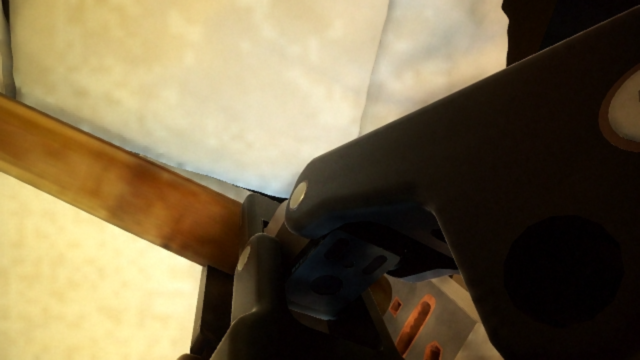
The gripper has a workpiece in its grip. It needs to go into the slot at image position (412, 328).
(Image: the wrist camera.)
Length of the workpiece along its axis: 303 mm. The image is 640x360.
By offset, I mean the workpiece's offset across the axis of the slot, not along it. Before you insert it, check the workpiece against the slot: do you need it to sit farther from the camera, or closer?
Farther
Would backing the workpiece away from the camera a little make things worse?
No
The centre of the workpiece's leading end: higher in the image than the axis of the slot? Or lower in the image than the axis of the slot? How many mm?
2.3 mm higher
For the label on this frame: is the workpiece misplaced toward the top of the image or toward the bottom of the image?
Top
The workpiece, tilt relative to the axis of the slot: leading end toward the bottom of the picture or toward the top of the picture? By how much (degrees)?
1° down
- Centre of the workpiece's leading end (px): [382, 308]
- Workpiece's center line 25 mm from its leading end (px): [323, 281]
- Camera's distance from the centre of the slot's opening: 15.5 cm
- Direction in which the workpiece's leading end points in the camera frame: [0.84, 0.46, 0.27]
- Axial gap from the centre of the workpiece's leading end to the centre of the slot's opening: 20.2 mm
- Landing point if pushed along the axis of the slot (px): [425, 327]
